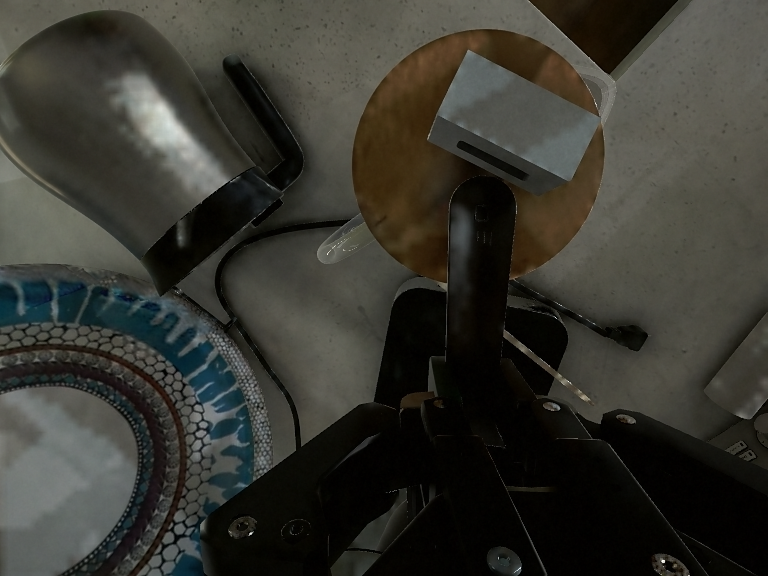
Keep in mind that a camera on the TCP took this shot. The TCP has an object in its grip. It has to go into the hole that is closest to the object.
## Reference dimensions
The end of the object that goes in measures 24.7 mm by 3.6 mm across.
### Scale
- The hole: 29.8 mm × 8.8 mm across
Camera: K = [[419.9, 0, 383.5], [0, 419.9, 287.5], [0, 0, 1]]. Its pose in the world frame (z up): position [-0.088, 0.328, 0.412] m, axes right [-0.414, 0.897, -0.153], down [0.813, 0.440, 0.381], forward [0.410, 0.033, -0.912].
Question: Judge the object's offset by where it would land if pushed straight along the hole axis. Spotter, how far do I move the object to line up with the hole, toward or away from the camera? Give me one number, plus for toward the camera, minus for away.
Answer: -2 mm

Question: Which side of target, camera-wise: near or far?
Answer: Near.

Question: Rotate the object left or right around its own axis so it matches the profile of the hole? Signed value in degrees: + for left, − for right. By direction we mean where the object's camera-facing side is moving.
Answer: -1.1
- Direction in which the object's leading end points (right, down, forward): [0.06, -1.00, -0.05]

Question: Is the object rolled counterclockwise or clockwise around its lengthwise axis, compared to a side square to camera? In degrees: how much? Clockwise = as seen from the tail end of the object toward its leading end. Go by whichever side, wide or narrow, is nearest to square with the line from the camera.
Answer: 12.4° clockwise

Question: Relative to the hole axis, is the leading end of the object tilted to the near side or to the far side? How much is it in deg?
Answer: 4.7° to the near side

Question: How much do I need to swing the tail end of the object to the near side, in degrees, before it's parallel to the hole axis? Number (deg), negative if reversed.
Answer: 4.7
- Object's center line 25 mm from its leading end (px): (480, 244)

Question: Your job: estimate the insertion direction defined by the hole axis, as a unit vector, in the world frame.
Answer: [-0.92, 0.00, -0.40]

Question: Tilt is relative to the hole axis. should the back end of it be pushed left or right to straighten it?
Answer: left

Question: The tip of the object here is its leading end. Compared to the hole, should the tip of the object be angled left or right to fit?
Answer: Right.
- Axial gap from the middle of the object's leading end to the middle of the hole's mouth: 7 mm

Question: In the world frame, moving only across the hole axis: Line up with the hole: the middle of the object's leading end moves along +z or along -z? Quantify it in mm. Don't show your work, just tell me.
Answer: 1 mm -z
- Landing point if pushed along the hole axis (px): (493, 159)

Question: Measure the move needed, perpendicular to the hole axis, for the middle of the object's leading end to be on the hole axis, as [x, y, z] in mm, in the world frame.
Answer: [0.6, 0.5, -1.3]

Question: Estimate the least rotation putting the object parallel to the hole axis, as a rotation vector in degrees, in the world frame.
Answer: [9, -1, -21]
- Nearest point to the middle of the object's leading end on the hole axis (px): (485, 177)

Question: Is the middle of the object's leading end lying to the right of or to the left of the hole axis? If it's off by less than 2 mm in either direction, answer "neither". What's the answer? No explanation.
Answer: neither
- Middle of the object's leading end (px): (484, 176)
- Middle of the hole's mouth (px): (493, 161)

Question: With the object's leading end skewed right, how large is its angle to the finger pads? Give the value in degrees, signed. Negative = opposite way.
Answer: 2.2
